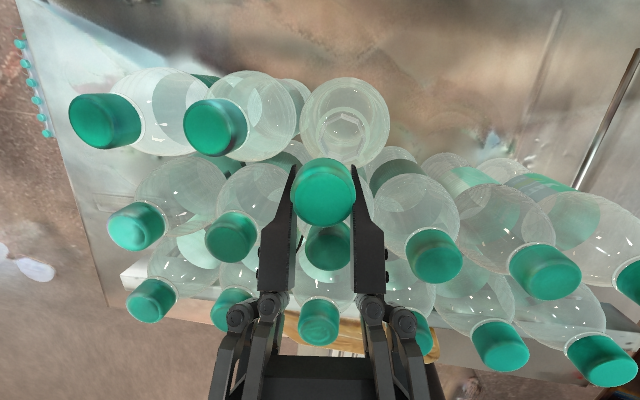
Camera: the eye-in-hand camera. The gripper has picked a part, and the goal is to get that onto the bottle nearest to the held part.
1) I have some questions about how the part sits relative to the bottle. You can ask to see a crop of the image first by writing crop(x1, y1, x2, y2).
crop(210, 70, 400, 260)
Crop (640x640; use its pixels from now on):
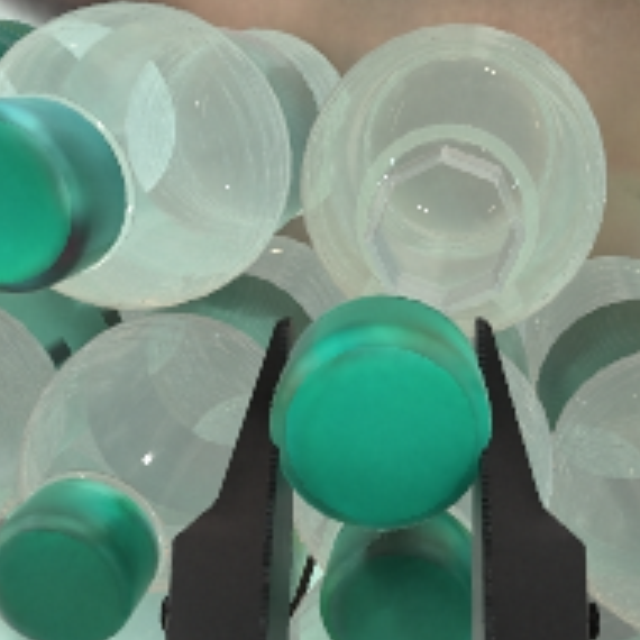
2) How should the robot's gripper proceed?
Tilt the part's back end 3° left, pivoting on its leading end. Move the part 8.2 mm right and 21.5 mm up in the image. Then guide it straight on.
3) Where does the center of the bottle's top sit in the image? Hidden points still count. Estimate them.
[443, 237]
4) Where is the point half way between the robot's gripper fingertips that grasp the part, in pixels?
[383, 319]
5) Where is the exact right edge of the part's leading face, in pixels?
[484, 394]
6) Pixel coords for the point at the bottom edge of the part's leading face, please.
[382, 483]
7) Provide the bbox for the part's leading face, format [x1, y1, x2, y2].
[283, 293, 484, 483]
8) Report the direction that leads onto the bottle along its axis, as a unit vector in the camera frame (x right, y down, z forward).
[0.10, -0.38, 0.92]
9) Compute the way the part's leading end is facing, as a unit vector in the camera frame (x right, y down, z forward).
[0.04, -0.39, 0.92]
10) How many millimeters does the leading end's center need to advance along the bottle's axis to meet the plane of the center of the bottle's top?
Hard to tell when looking along the axis: probably 8 to 23 mm. A side view would help.
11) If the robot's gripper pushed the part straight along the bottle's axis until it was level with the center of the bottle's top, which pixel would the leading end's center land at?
[390, 366]
